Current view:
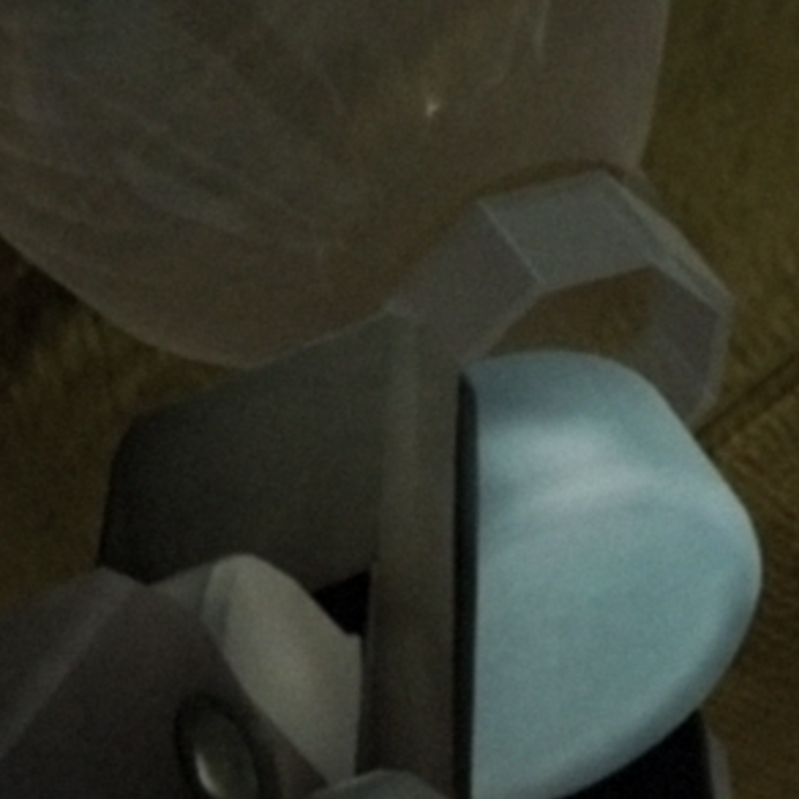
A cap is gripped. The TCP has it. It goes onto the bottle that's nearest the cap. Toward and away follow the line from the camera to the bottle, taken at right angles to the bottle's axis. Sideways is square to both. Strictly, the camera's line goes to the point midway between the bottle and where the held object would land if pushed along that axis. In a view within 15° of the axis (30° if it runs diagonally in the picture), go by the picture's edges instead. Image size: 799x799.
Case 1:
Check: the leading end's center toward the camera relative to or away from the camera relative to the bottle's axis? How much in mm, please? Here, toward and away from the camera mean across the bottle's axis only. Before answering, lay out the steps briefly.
Leading end at [473, 530], bottle at [584, 394]
Gap along the axis ≈ 9.1 mm
Pushed straight on, it lands at [416, 442]
Its miss has a component of 56.2 px toward the camera
Scale that way ≈ 9.5 px/mm
Offset = 56.2 / 9.5 = 5.9 mm
So: 5.9 mm toward

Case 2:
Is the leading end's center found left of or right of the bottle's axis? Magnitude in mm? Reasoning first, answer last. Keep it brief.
Leading end at [473, 530], bottle at [584, 394]
Gap along the axis ≈ 9.1 mm
Pushed straight on, it lands at [416, 442]
Its miss has a component of 165.3 px left
Scale that way ≈ 14.6 px/mm
Offset = 165.3 / 14.6 = 11.3 mm
So: 11.3 mm left

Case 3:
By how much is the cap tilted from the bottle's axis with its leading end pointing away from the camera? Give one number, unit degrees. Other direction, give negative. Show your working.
If it were straight, the cap would be seen about 51° from end-on
It's seen about 51° from end-on
Its back end leans 51 - 51 = 0°
So: 0

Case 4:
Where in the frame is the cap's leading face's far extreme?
[554, 637]

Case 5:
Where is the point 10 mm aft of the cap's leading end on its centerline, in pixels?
[539, 634]

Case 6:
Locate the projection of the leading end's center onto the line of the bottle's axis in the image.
[645, 478]
